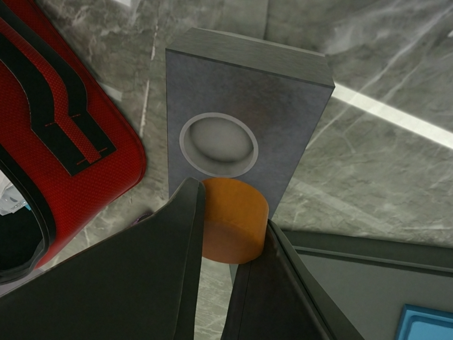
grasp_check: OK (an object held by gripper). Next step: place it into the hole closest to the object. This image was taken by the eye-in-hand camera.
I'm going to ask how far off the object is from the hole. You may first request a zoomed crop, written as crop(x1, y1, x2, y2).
crop(150, 60, 350, 260)
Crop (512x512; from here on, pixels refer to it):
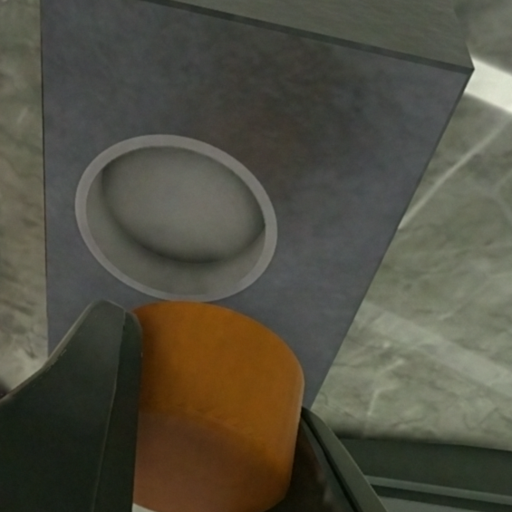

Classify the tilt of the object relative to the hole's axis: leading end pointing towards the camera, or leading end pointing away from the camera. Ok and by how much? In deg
Towards, 3°

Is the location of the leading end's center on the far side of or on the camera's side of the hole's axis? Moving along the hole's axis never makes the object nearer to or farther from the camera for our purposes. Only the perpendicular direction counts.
Far side

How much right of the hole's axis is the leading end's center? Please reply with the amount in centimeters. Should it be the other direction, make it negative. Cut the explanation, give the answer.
1.0

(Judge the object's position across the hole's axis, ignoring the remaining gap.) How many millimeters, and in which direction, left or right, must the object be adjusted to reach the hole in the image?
10 mm, left

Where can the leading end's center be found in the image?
[201, 372]

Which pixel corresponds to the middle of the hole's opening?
[174, 227]

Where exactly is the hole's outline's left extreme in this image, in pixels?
[86, 201]

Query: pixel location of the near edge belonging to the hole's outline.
[193, 150]

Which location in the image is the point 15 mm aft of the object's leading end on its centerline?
[175, 469]

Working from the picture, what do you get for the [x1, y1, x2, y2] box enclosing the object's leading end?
[105, 301, 303, 430]

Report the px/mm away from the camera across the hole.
4.6

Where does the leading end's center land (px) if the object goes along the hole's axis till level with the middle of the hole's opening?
[230, 250]

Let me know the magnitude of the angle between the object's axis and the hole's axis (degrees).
3°
